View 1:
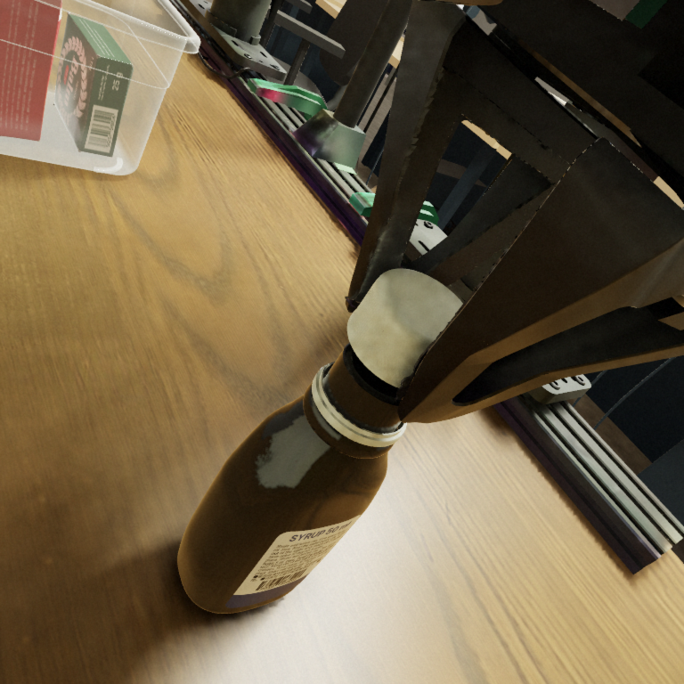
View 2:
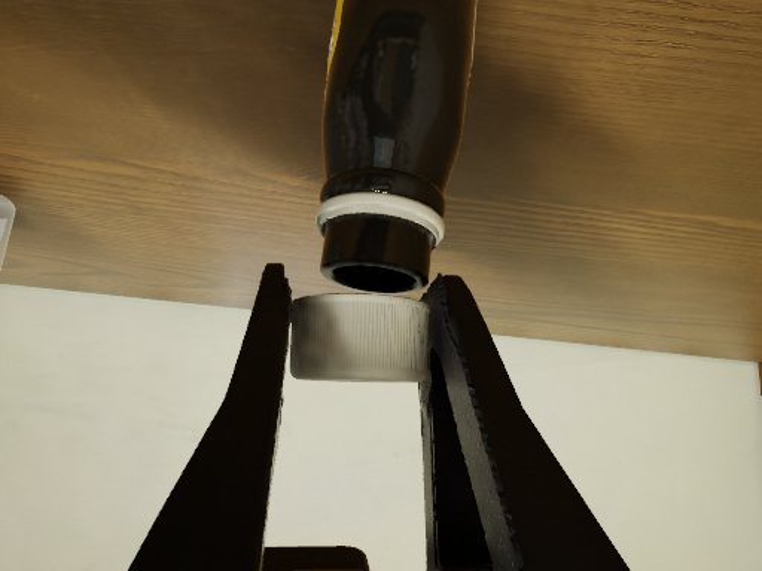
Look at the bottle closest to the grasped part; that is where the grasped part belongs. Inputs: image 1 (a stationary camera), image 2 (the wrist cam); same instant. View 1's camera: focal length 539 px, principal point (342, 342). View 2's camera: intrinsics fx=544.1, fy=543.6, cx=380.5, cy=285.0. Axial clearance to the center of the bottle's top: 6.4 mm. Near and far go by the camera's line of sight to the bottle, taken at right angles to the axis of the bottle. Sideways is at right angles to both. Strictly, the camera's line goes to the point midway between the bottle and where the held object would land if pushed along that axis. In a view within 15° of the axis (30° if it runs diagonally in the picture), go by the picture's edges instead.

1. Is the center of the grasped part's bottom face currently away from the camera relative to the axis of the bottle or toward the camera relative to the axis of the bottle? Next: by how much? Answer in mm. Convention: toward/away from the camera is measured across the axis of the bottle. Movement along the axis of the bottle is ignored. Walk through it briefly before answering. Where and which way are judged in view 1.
View 1: leading end at (396, 347), bottle at (384, 370)
View 2: leading end at (360, 305), bottle at (373, 280)
Let g be the gap along the axis, d the offset away from view 1's camera, and s the offset to the right in view 1
s ≈ -0.9 mm
In view 1 it looks 6.9 mm out along the axis: 0.85 g + 0.53 d = 6.9
In view 2 it looks 5.6 mm out along the axis: 0.96 g - 0.24 d - 0.16 s = 5.6
Solving: g = 6.4 mm, d = 2.8 mm
Answer: away, 2.8 mm
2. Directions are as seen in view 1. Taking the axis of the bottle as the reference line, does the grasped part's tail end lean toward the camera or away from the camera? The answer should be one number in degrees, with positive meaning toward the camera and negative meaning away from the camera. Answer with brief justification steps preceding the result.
If it were straight, the grasped part would be seen about 61° from end-on
It's seen about 54° from end-on
Its tail end leans 61 - 54 = 7° toward the camera, so its leading end points away from the camera
Answer: +7
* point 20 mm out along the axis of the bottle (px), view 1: (425, 315)
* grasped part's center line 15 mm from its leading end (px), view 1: (426, 308)
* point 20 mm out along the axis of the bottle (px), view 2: (363, 369)
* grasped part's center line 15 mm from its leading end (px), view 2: (358, 375)
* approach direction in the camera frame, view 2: [0.11, -0.95, 0.29]
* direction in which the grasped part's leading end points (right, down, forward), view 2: [0.02, -0.98, 0.19]
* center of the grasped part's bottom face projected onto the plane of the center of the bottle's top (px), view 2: (364, 276)
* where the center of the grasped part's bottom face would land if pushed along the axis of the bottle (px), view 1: (384, 364)
